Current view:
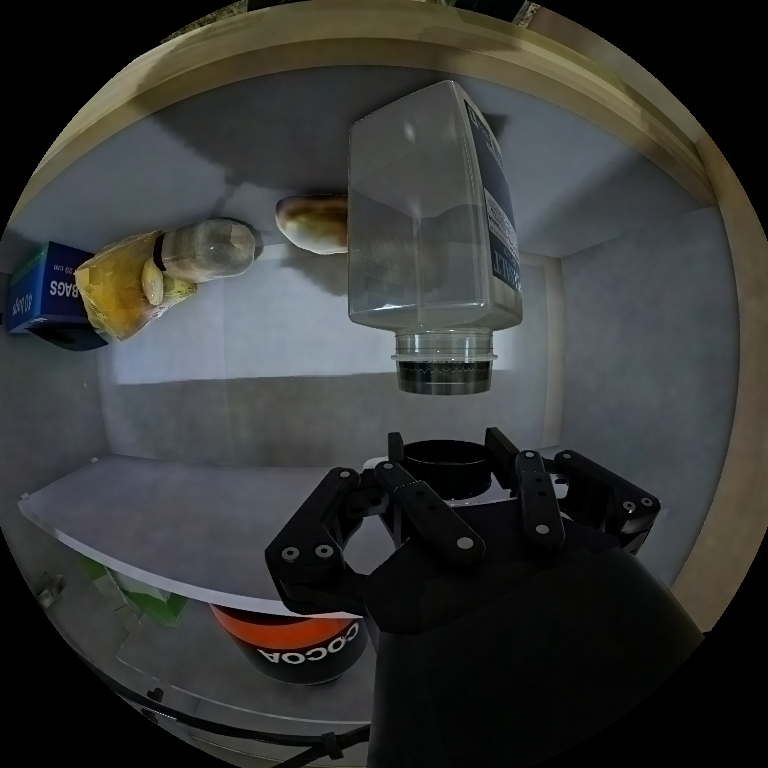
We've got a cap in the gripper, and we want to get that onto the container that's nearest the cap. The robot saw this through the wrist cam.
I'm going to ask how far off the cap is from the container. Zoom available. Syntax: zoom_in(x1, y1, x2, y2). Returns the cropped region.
zoom_in(340, 340, 510, 510)
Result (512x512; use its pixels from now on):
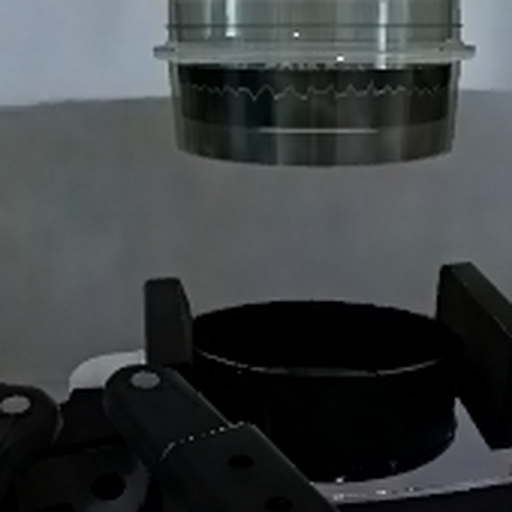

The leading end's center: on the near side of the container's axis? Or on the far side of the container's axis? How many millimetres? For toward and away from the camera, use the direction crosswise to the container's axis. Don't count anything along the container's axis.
Hard to tell from this view: probably between 5.0 mm to the near side and 11.0 mm to the far side. I'd look again from closer, or from another side.

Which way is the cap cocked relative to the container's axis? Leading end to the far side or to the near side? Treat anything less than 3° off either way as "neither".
Far side

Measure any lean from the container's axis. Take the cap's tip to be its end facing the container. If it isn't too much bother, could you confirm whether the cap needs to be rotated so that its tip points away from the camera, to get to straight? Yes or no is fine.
No

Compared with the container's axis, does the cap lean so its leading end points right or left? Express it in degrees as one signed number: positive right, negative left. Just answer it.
0

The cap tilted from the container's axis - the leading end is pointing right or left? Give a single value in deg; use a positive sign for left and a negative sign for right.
0
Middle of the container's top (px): (314, 143)
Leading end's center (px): (321, 332)
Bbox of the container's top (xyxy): [175, 126, 452, 167]
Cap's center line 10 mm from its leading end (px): (318, 382)
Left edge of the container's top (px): (176, 142)
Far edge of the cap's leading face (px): (321, 299)
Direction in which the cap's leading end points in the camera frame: [0.00, -1.00, -0.04]
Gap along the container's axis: 36.7 mm
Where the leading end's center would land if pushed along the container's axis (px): (325, 140)
